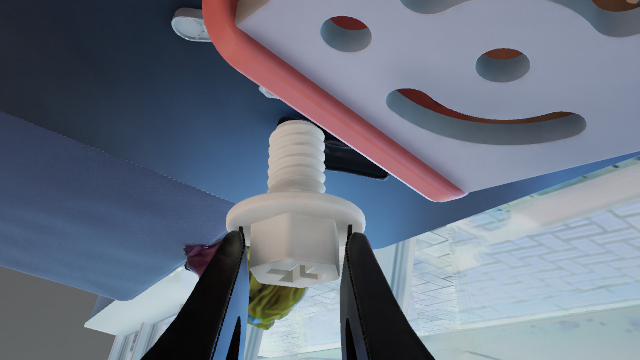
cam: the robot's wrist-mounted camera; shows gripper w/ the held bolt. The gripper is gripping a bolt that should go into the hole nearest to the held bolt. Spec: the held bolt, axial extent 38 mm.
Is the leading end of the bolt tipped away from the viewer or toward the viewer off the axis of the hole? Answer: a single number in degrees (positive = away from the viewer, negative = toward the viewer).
2
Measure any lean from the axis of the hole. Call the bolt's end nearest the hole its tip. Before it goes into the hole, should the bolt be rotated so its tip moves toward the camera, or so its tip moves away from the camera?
It should be rotated so its tip moves toward the camera.
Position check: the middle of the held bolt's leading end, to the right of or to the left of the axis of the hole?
Left
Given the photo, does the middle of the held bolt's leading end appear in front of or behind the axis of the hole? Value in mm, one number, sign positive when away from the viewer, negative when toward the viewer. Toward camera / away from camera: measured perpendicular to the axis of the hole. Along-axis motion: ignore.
-4.3
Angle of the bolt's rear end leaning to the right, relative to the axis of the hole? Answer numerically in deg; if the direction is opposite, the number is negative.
11
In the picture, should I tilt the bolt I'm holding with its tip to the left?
No
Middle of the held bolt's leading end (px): (298, 131)
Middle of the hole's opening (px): (345, 35)
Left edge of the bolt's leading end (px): (273, 129)
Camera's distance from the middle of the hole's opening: 17.4 cm
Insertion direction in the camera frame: [0.18, -0.88, 0.45]
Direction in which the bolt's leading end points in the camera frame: [-0.01, -0.89, 0.46]
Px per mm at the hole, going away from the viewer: 2.3
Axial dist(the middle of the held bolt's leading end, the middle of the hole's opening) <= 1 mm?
No
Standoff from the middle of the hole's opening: 38.4 mm
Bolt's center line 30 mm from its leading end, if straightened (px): (273, 238)
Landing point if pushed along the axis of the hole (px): (325, 19)
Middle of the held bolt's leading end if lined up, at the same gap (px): (322, 145)
